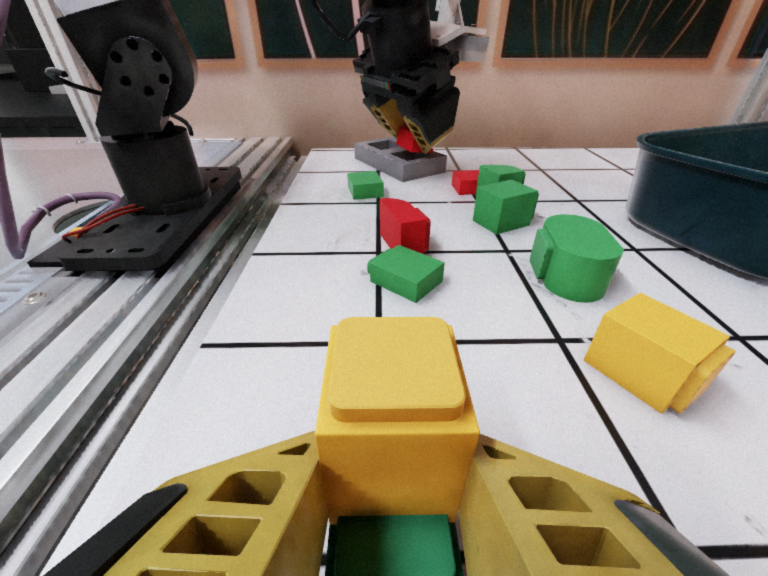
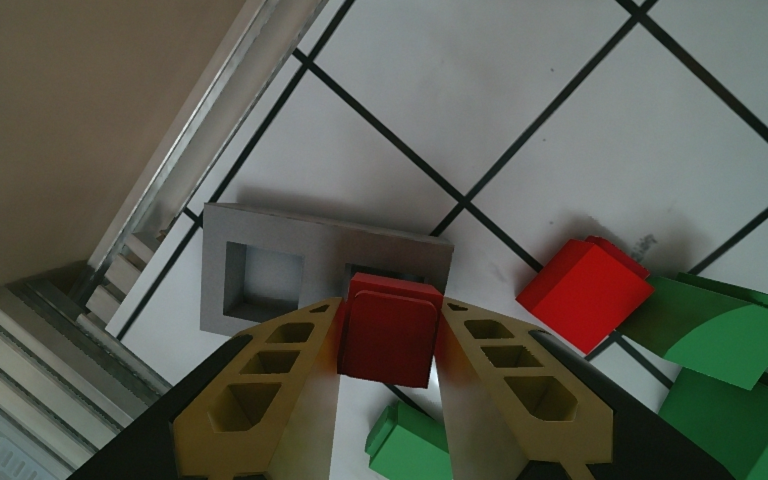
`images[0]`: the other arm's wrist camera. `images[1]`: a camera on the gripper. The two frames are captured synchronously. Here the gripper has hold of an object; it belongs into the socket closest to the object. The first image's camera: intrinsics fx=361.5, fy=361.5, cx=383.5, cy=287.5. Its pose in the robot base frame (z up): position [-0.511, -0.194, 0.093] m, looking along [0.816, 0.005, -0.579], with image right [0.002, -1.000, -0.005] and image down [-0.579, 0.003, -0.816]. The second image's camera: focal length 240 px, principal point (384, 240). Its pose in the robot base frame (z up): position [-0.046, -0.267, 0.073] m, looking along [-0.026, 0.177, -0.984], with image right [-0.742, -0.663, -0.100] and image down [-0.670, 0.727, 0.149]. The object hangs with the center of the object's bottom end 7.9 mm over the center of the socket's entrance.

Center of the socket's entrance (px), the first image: (410, 154)
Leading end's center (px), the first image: (414, 148)
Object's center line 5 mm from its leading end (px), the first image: (414, 143)
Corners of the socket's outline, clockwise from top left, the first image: (389, 153), (414, 149), (432, 155), (407, 160)
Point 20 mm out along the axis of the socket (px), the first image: (411, 136)
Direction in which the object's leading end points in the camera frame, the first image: [-0.18, 0.81, 0.56]
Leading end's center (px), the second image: (387, 316)
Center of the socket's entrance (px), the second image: (380, 309)
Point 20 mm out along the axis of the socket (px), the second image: (373, 333)
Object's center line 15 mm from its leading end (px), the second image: (388, 330)
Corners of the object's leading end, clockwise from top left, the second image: (356, 272), (432, 285), (418, 360), (343, 347)
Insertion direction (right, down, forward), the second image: [0.10, -0.15, 0.98]
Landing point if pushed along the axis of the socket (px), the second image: (389, 308)
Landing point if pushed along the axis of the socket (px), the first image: (413, 155)

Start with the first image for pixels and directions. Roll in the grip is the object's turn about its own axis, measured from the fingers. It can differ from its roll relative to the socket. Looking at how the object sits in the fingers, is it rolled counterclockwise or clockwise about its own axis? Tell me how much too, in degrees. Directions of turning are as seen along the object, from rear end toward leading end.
10° clockwise

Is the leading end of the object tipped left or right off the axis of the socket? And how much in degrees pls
10° left

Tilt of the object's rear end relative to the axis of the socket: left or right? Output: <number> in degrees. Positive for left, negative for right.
-10

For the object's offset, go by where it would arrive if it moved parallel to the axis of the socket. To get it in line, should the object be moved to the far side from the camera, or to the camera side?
To the far side from the camera, 2 mm.

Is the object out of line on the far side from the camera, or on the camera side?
On the camera side, 2 mm.

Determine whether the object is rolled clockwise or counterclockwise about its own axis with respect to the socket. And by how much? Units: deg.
0°
